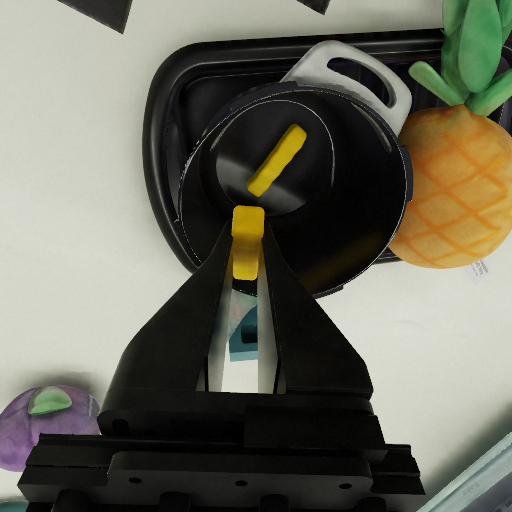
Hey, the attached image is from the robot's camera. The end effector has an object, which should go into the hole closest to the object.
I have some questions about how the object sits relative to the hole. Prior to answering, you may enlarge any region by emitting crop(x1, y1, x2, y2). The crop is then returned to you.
crop(150, 190, 340, 380)
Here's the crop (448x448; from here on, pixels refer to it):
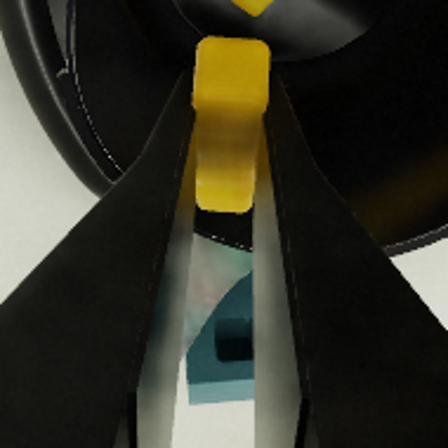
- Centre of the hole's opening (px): [236, 339]
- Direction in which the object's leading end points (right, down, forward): [-0.05, 0.40, 0.92]
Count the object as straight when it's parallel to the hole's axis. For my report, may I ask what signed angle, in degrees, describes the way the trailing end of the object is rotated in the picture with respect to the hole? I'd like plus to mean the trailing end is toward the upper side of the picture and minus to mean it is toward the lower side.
-3°
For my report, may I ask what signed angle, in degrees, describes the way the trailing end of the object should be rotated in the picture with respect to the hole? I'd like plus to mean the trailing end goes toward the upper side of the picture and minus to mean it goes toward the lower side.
+3°
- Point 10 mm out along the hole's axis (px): [237, 331]
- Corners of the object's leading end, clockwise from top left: [201, 163], [250, 166], [247, 215], [197, 212]
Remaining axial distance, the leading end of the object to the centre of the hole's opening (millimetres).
Can't tell exactly from nearly end-on: roughly 84 to 112 mm. A look from the side would settle it.
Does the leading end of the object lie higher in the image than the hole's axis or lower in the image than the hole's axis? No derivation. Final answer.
Higher
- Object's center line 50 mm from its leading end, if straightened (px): [232, 62]
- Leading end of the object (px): [224, 189]
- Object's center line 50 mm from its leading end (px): [229, 75]
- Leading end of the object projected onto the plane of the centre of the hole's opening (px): [215, 315]
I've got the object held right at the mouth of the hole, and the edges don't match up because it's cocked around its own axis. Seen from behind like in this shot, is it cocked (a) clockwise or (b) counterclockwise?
a
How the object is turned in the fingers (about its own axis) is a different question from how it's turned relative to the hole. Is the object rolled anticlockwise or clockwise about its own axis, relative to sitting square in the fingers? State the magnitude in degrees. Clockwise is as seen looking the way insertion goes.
Clockwise, 1 degree
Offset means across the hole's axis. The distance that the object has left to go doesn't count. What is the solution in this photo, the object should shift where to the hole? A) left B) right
B
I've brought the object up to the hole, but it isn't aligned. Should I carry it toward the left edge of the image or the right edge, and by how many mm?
The right edge, 6.7 mm
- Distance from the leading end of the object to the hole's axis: 10.2 mm
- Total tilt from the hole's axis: 3 degrees
